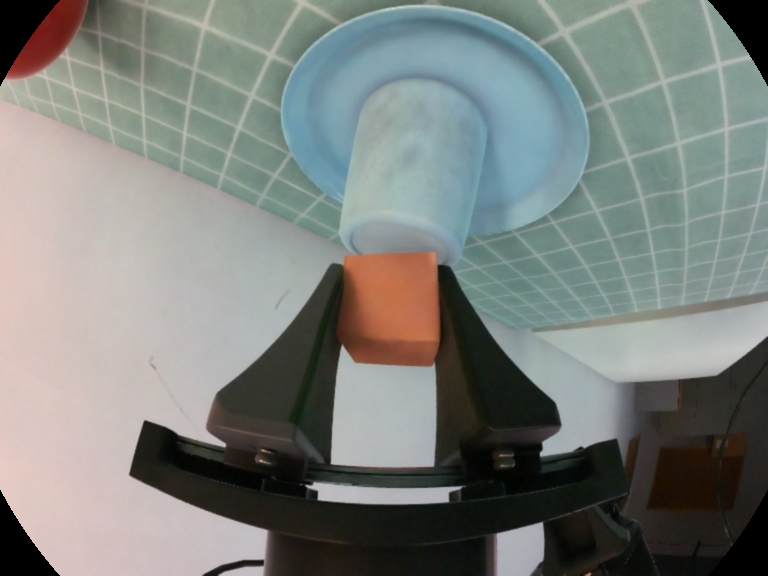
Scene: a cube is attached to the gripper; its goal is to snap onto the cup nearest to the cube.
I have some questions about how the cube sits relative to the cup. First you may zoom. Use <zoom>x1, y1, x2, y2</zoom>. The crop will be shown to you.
<zoom>240, 120, 500, 380</zoom>
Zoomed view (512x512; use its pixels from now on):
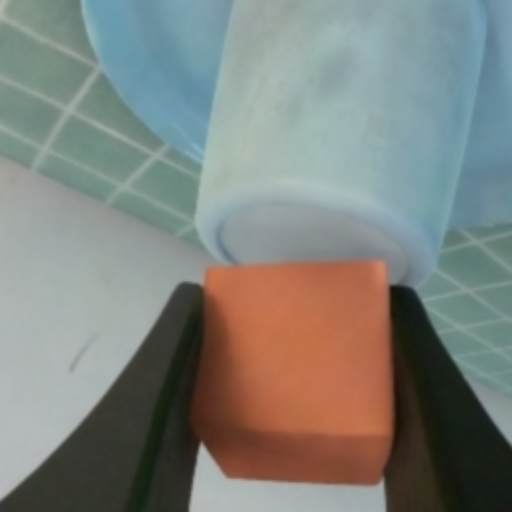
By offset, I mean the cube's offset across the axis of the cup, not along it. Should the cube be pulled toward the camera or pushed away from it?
pushed
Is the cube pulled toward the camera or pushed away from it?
pulled
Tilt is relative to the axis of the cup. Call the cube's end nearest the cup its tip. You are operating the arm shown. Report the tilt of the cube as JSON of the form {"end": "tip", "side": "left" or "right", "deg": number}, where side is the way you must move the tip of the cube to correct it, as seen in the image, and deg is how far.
{"end": "tip", "side": "right", "deg": 8}
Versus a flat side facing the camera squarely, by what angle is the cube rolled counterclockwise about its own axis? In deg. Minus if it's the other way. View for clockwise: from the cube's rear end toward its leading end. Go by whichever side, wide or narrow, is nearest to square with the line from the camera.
6
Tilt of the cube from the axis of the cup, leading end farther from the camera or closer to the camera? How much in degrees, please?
Farther, 10°
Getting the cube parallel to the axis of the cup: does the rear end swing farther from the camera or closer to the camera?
Farther
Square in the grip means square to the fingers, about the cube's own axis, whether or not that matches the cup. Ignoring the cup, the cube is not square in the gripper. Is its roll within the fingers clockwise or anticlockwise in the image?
Anticlockwise
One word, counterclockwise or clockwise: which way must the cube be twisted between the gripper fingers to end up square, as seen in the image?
clockwise
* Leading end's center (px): x=301, y=309
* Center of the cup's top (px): x=313, y=254
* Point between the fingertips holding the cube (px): x=295, y=319
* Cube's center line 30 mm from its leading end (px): x=296, y=444
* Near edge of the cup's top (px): x=326, y=190
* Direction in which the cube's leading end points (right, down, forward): [0.04, -0.88, 0.47]
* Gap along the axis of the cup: 15.2 mm
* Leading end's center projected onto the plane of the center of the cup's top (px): x=314, y=246
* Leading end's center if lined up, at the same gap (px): x=300, y=315
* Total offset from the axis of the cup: 3.9 mm
